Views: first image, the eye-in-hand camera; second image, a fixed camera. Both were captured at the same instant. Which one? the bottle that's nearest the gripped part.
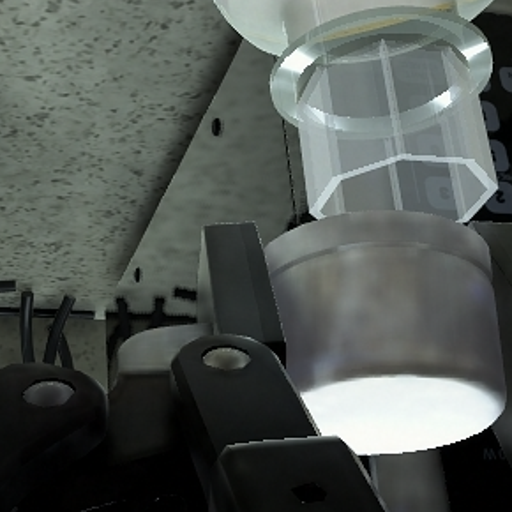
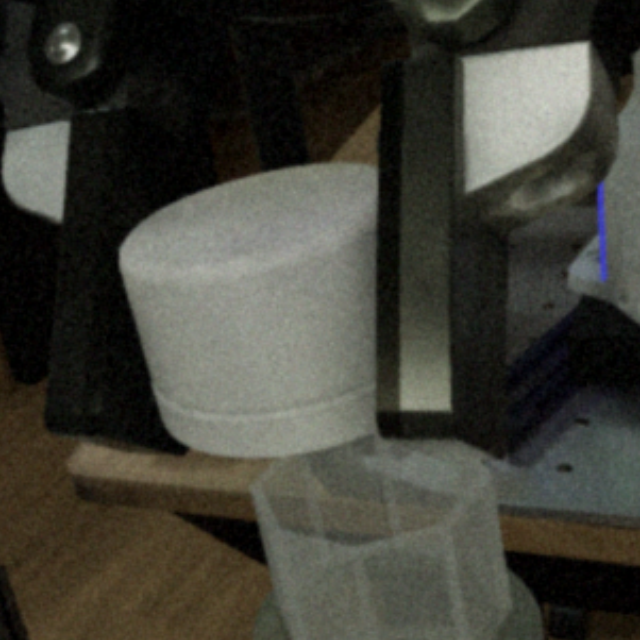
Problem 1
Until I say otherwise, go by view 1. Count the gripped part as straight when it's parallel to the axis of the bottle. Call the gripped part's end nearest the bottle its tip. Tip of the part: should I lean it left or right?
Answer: Left.

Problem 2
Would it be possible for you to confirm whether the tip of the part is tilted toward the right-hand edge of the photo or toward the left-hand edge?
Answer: It is tilted toward the right-hand edge.

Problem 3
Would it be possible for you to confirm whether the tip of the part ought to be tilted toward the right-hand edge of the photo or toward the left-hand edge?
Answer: It ought to be tilted toward the left-hand edge.

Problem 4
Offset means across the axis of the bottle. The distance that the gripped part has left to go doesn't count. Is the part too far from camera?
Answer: No

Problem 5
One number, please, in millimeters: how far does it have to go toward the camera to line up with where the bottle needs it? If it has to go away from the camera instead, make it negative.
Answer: -3.8 mm

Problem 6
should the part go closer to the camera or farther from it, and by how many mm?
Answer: farther from the camera, 3.8 mm

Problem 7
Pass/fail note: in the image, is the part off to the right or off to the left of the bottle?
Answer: Off to the left

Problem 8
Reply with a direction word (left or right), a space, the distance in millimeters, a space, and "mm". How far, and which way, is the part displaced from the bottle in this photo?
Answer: left 5.8 mm
